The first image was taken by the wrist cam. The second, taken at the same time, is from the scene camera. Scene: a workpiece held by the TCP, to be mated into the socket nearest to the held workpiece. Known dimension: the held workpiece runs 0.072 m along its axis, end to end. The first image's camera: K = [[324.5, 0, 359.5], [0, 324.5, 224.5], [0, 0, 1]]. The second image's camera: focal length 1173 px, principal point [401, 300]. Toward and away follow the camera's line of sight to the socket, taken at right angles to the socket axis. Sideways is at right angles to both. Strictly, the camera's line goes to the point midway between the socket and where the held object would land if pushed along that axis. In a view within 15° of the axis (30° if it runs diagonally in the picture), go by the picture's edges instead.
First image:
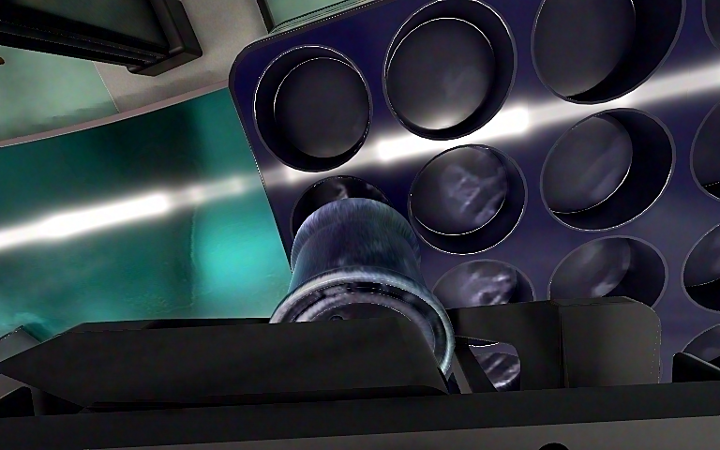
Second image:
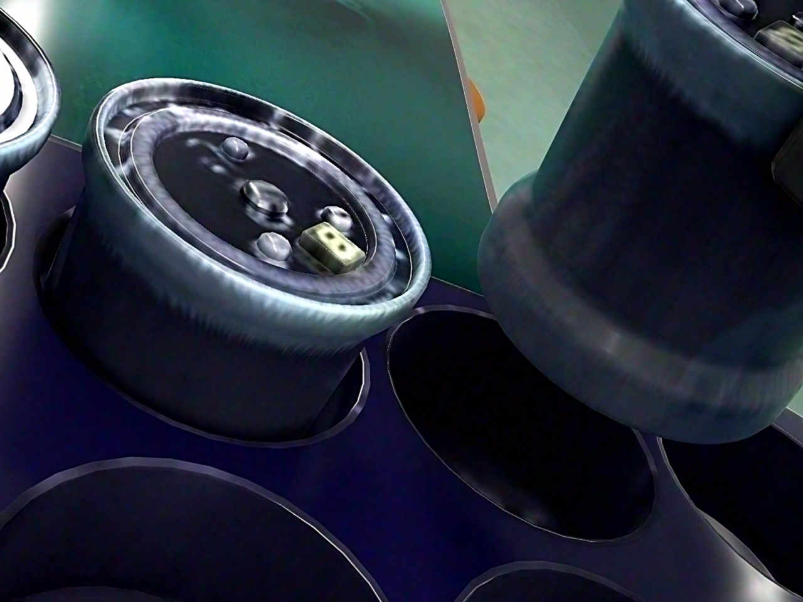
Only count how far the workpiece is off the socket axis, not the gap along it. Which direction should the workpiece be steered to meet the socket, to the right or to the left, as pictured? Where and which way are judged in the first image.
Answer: It should be steered to the left.

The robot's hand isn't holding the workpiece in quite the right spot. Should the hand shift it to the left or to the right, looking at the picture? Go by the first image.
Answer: It should shift it to the left.

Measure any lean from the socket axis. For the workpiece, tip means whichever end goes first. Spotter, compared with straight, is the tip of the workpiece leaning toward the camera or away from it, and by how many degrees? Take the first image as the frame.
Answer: Toward the camera, 4.7°

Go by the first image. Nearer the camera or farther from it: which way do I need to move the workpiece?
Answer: Farther from it.

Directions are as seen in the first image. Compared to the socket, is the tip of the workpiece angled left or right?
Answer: Left.
